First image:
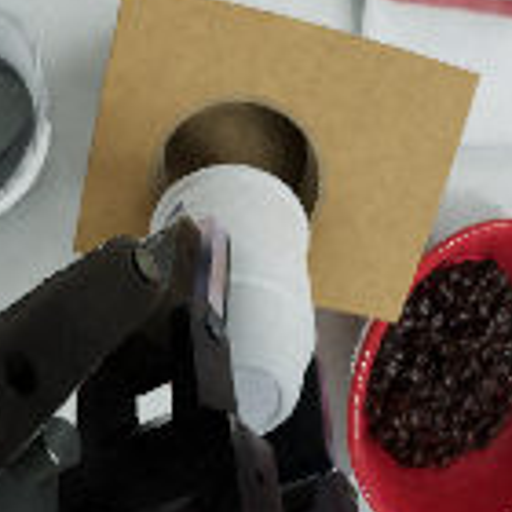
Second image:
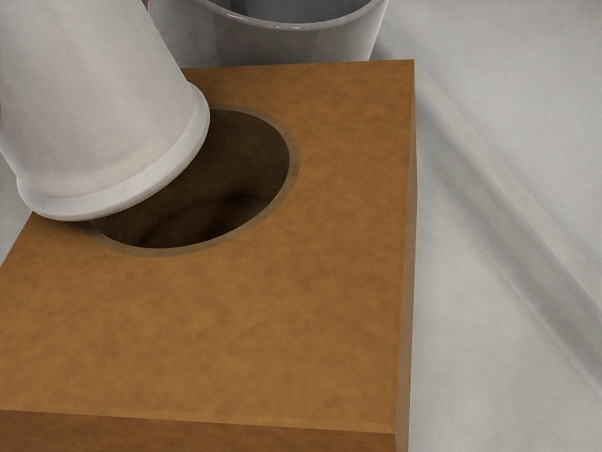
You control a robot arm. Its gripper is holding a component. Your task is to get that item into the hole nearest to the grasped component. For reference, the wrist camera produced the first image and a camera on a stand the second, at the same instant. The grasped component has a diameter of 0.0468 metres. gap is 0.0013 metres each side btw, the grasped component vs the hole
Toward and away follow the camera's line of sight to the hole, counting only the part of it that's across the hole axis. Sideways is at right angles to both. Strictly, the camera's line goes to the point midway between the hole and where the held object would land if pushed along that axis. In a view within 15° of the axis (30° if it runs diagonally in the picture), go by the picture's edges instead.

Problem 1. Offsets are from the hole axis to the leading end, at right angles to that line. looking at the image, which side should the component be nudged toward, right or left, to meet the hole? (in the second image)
right
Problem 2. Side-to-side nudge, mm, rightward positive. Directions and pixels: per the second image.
13.1 mm
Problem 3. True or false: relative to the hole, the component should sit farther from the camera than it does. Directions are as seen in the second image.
False
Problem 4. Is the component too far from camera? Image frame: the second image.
Yes
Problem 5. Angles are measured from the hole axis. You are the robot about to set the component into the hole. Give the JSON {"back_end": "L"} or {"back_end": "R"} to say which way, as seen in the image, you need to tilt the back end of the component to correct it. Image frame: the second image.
{"back_end": "R"}
